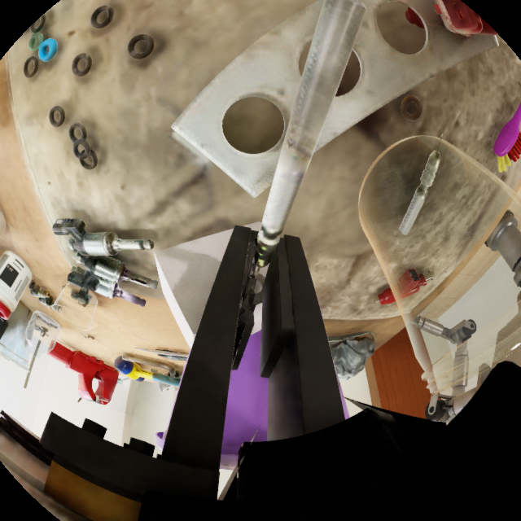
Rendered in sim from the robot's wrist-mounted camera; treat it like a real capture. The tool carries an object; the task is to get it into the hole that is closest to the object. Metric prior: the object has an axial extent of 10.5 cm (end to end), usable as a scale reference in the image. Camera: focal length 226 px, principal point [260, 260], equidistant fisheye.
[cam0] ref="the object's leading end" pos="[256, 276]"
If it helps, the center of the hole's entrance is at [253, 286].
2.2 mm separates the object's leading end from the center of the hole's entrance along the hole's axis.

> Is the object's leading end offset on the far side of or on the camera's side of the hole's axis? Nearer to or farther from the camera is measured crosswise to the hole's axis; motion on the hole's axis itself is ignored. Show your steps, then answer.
Leading end at [256, 276], hole at [253, 286]
Gap along the axis ≈ 2.2 mm
Pushed straight in, it lands at [255, 278]
Its miss has a component of 7.5 px away from the camera
Scale that way ≈ 1.63 px/mm
Offset = 7.5 / 1.63 = 4.6 mm
Answer: Far side

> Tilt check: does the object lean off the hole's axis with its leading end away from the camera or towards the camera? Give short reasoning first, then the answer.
If it were straight, the object would be seen about 41° from end-on
It's seen about 27° from end-on
Its rear end leans 41 - 27 = 14° towards the camera, so its leading end points away from the camera
Answer: Away
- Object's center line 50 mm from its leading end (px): [281, 201]
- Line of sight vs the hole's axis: 38°
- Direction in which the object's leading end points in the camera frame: [-0.16, 0.49, 0.85]
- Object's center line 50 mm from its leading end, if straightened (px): [282, 180]
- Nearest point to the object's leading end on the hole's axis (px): [254, 283]
